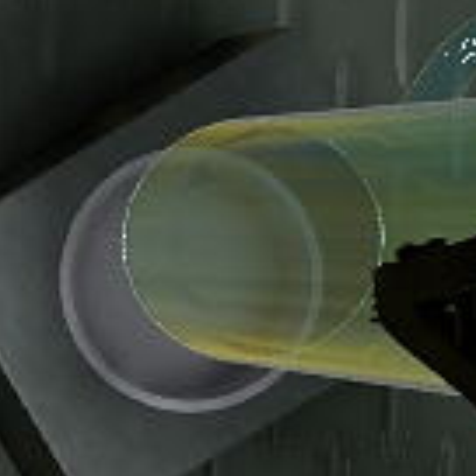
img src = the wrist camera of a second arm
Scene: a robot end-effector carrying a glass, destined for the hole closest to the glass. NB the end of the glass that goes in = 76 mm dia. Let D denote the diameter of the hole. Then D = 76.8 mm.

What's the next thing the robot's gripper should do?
Swing the glass's back end 6° farther from the camera, pivoting on its leading end. Move the glass 12.6 mm down in the image and 11.9 mm closer to the camera. Then push it straight in.

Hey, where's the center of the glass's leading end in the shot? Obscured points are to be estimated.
(251, 240)

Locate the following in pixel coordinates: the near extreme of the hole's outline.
(70, 275)

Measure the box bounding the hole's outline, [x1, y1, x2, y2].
[70, 157, 312, 401]

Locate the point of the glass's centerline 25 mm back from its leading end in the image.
(318, 242)

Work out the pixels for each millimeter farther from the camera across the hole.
3.1

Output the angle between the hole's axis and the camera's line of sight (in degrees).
40

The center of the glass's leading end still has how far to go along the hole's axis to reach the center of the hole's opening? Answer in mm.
7.4 mm

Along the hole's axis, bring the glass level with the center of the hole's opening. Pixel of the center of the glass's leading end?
(230, 240)

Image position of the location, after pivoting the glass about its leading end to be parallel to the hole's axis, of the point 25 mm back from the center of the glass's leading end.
(327, 241)

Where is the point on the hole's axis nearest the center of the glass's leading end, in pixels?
(211, 280)
